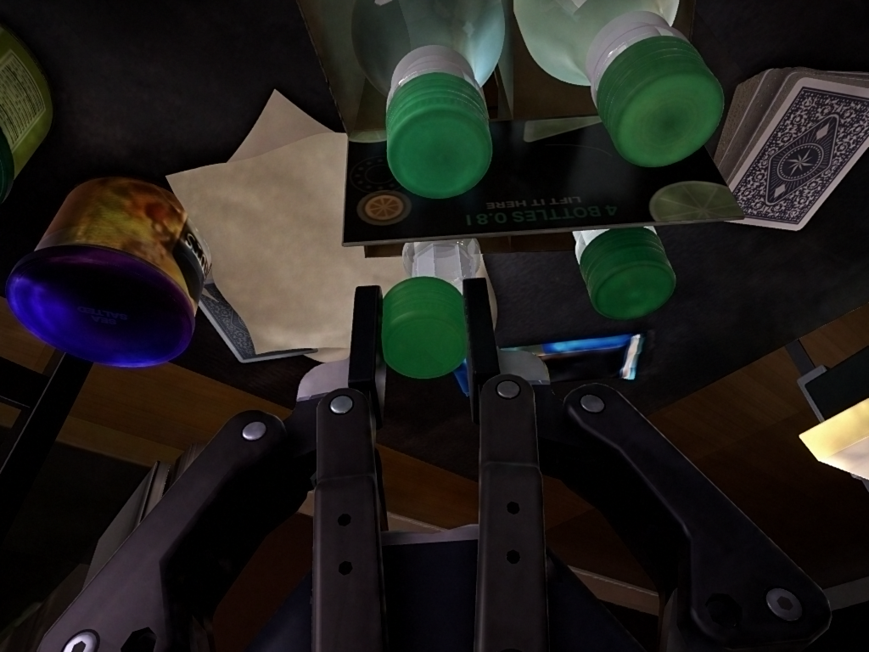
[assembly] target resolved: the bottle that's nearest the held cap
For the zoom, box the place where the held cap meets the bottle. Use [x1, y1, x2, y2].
[330, 240, 500, 410]
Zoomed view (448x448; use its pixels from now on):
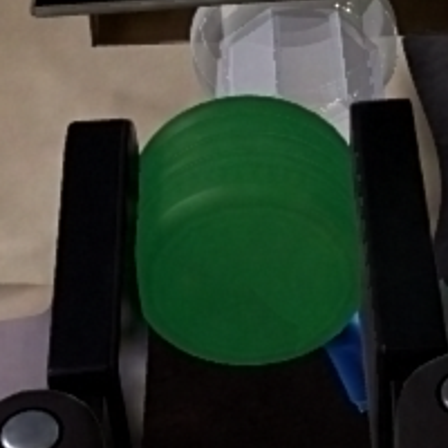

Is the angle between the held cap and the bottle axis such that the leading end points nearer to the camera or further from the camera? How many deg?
9° further
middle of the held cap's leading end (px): [245, 180]
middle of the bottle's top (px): [303, 153]
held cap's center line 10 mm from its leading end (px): [248, 236]
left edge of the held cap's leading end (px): [134, 187]
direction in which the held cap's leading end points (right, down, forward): [-0.04, -0.63, 0.78]
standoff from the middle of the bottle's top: 0.36 cm
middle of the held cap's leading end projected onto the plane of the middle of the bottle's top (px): [244, 157]
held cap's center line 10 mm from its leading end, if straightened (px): [249, 247]
